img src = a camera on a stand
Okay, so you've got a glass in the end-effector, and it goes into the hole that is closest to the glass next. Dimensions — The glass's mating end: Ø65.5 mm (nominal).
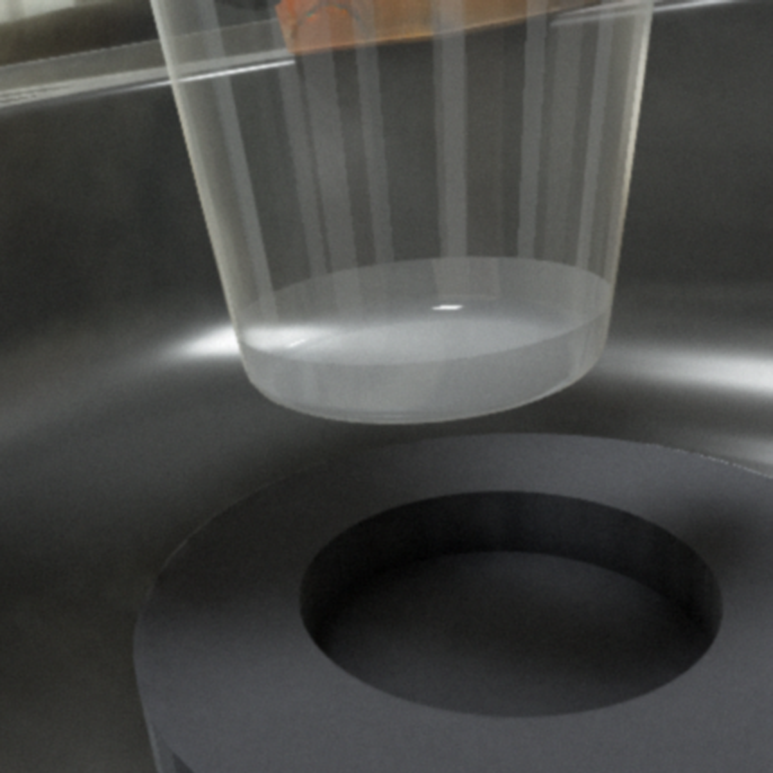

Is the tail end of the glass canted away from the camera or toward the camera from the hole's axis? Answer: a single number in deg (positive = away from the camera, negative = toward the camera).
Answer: 1

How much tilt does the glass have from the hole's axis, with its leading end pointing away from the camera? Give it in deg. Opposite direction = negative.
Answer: -1

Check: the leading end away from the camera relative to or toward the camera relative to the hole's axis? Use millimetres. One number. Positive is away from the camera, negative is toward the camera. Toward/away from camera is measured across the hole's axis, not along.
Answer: 26.9

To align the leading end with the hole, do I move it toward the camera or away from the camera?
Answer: toward

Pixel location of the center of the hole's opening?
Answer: (496, 583)

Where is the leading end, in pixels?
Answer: (418, 364)

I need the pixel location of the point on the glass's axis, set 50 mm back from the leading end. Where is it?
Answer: (399, 76)

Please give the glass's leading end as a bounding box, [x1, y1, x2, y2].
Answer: [254, 315, 596, 430]

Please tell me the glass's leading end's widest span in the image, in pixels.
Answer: 343 px

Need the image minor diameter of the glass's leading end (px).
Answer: 112 px

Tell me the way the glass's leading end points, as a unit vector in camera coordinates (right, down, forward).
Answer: [0.15, 0.92, 0.37]

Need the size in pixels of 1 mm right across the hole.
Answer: 6.3

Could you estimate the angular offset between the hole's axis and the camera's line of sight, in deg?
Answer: 57°

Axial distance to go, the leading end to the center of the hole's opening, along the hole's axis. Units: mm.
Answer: 29.9 mm

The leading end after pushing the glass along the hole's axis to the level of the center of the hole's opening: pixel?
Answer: (429, 508)
